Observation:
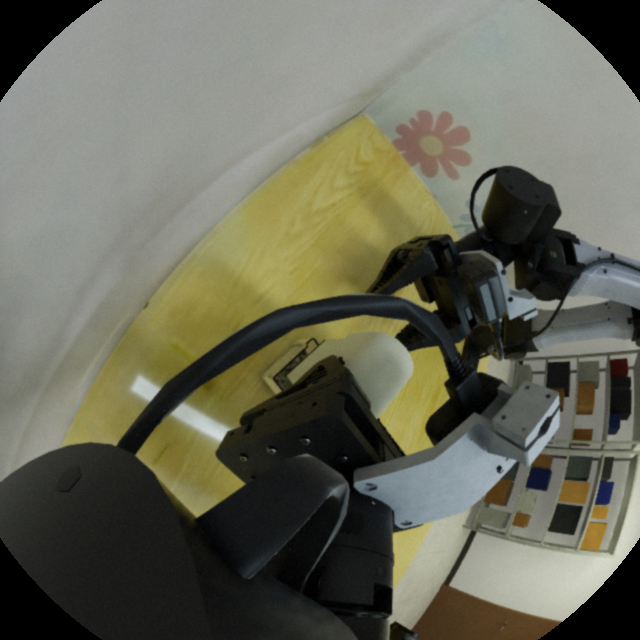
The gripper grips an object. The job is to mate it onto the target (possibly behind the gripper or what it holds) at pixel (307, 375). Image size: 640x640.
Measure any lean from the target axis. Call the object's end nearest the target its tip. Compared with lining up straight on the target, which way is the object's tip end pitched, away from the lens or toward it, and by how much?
Away from the lens, 2°
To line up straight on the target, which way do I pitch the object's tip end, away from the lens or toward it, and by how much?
Toward the lens, 2°
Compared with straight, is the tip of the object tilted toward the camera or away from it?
The tip is tilted 2° away from the camera.
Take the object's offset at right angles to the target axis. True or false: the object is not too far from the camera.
False
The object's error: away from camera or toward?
Away from the camera.
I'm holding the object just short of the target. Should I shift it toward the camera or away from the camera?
I should shift it toward the camera.
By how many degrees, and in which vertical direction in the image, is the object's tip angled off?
2° up
